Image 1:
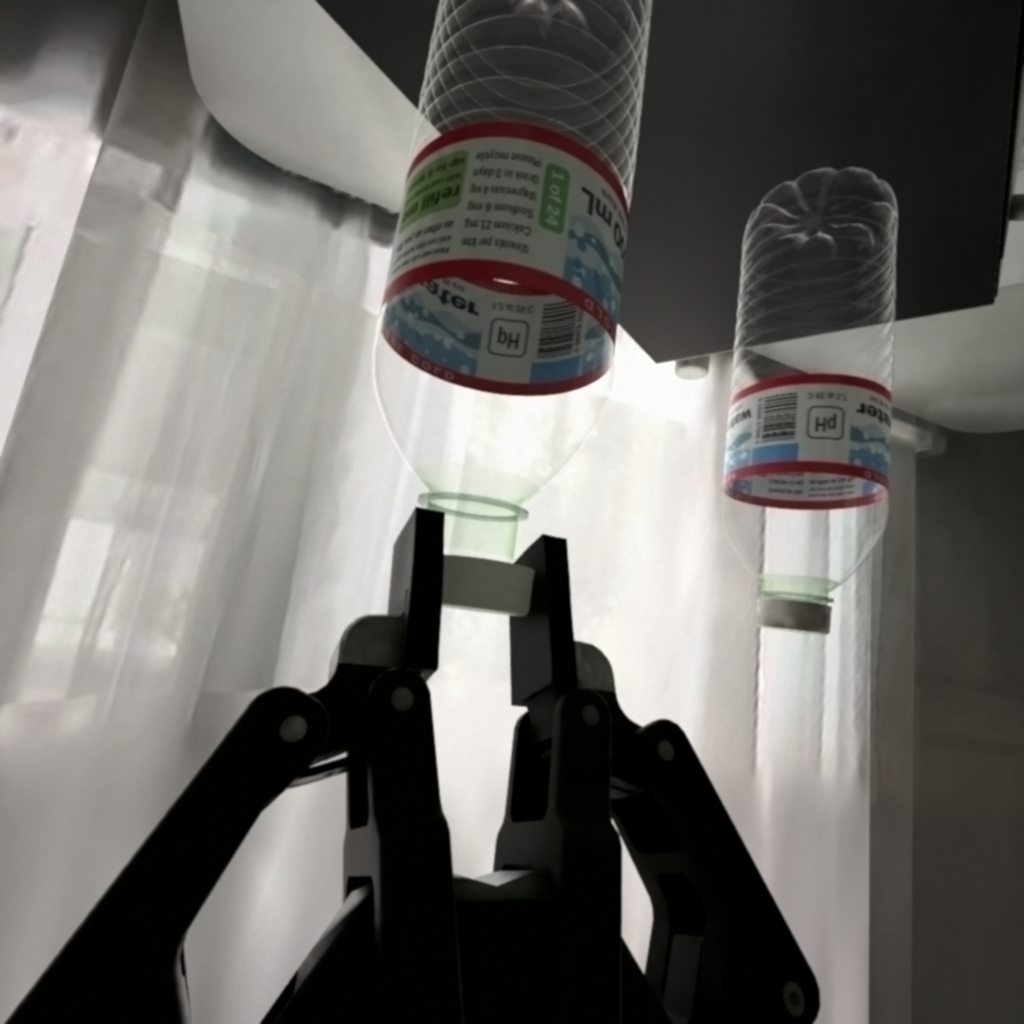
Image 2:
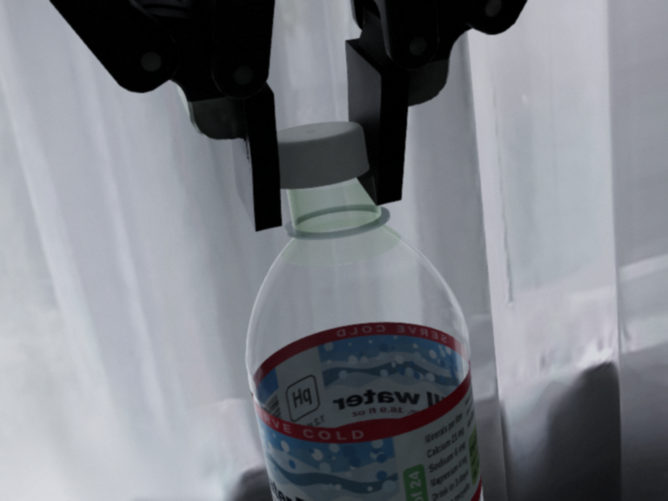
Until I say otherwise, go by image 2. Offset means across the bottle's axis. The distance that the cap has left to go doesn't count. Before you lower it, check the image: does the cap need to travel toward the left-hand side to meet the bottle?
No

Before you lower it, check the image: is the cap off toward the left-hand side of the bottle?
Yes

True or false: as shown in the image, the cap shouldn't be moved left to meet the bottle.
True

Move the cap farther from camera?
Yes

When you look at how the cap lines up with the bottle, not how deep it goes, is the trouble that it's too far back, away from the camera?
No
